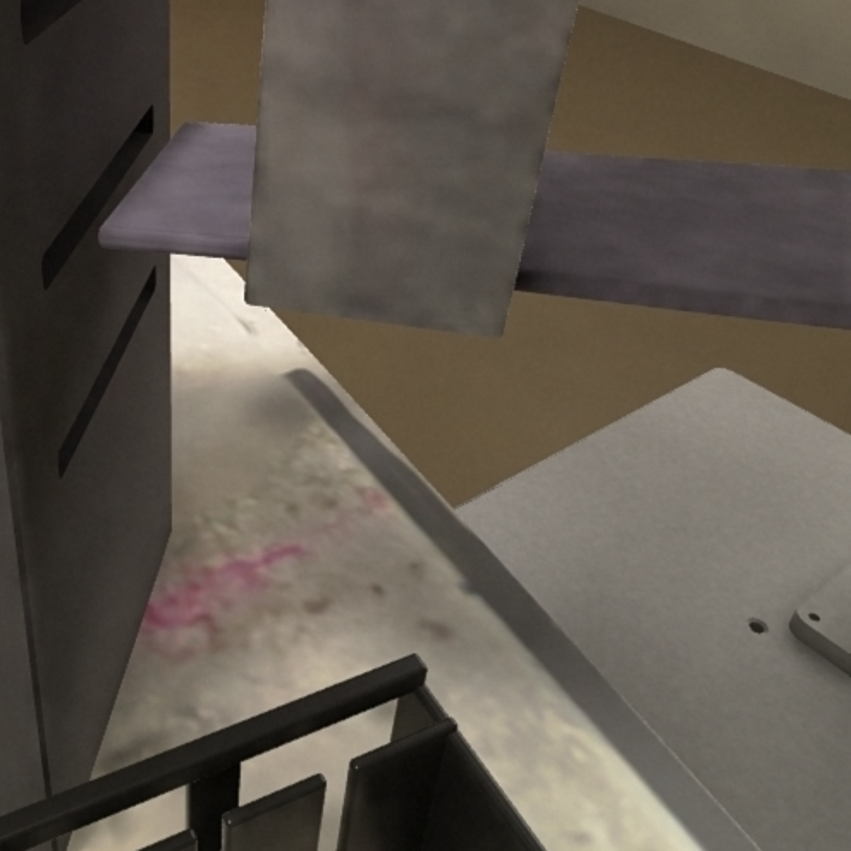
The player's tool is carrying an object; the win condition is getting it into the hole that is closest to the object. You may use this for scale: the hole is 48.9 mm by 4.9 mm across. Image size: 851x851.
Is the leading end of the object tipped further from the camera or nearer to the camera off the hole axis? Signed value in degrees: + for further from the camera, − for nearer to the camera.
-1.6

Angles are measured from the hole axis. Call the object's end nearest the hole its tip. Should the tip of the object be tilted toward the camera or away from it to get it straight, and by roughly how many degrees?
Away from the camera, 1.6°

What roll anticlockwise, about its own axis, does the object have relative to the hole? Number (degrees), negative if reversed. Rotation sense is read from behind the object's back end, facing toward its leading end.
-7.2

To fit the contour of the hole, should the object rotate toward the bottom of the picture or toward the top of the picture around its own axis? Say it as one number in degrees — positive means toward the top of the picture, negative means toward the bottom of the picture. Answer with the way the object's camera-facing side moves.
-7.2

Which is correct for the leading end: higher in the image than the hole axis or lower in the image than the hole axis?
Higher

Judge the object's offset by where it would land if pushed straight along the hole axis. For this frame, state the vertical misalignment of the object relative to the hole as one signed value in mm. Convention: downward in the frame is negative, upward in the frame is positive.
+1.9 mm

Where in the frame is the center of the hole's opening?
(106, 184)

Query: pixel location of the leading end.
(146, 174)

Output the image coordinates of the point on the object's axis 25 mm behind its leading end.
(340, 192)

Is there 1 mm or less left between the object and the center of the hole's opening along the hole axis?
No

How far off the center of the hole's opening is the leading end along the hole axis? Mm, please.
5.6 mm

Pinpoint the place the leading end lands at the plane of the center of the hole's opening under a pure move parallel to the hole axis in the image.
(105, 170)

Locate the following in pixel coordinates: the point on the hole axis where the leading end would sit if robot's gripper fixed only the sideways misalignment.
(147, 188)

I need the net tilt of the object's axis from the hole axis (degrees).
1.7 degrees
